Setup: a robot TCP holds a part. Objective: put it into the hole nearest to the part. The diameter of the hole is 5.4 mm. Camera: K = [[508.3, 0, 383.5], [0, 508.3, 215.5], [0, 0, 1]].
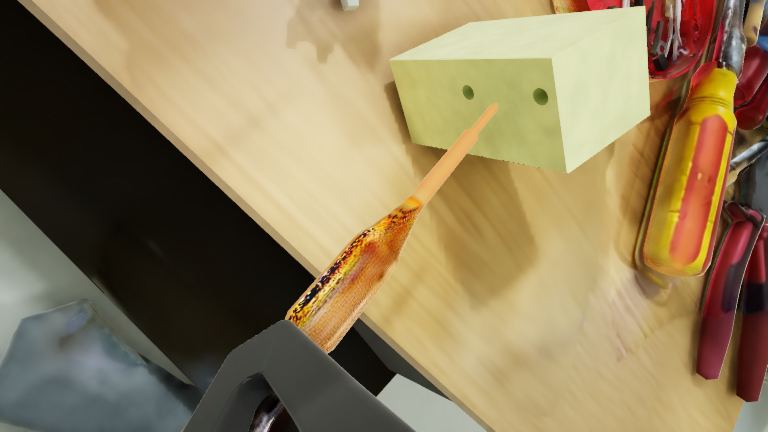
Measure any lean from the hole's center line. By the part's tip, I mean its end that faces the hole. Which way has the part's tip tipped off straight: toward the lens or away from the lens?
Away from the lens, by 4°.

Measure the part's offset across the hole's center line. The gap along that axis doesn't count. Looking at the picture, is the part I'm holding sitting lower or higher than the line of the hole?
higher

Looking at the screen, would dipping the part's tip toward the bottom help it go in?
Yes

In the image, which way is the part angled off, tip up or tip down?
Tip up

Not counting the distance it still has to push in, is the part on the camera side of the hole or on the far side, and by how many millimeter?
On the far side, 4.8 mm.

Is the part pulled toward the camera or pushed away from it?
pushed
